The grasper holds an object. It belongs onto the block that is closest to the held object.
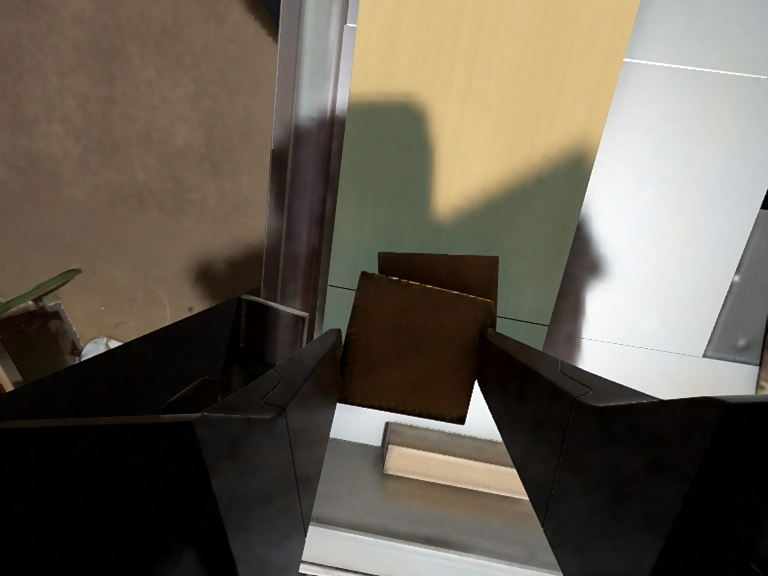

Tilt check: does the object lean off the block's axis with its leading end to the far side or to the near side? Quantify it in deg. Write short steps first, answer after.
Leading end at x=405, y=340
10 mm back along its center line: x=407, y=351
If it were straight, that would be at x=405, y=350
The difference has a component of 0.9 px to the far side
At about 2.72 px/mm, that's 0.9 / 2.72 = 0.3 mm
Its rear end leans asin(0.3 / 10) = 2° that way, so its leading end points to the near side
Answer: Near side, 2°

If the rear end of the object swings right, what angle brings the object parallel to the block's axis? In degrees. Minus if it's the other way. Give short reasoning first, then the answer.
Leading end at x=405, y=340
10 mm back along its center line: x=407, y=351
If it were straight, that would be at x=405, y=350
The difference has a component of 1.8 px right
At about 2.89 px/mm, that's 1.8 / 2.89 = 0.6 mm
Its rear end leans asin(0.6 / 10) = 3° that way, so its leading end points left
Answer: -3

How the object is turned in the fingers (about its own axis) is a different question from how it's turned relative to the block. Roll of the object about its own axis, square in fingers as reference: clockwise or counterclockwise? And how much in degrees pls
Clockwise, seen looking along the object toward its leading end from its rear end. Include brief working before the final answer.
Across its leading end, its midline runs from x=345, y=326 to x=465, y=353
Square in the fingers, that would run from x=344, y=341 to x=467, y=338
So it's rolled about 15° clockwise
Answer: Clockwise, 15°

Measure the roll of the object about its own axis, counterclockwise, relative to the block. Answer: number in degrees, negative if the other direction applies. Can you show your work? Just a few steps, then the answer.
Across its leading end, its midline runs from x=345, y=326 to x=465, y=353
Matched to the block, that would run from x=344, y=342 to x=467, y=337
So it's rolled about 15° clockwise
Answer: -15

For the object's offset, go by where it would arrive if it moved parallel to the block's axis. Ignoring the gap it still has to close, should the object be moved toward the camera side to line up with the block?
Yes

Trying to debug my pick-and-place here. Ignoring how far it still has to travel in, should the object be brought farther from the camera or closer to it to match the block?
Closer

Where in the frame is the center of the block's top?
x=437, y=309

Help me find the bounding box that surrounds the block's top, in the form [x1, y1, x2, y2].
[376, 248, 500, 365]

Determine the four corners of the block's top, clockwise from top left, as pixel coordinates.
x=376, y=252, x=500, y=248, x=496, y=365, x=381, y=365

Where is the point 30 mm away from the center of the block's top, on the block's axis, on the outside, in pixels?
x=448, y=336

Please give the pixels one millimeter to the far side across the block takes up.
2.5

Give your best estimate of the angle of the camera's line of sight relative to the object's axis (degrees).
23°

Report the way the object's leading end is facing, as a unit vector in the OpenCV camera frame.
[0.00, -0.22, 0.98]

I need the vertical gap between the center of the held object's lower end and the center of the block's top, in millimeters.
7.5 mm

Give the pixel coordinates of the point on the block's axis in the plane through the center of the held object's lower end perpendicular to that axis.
x=440, y=315
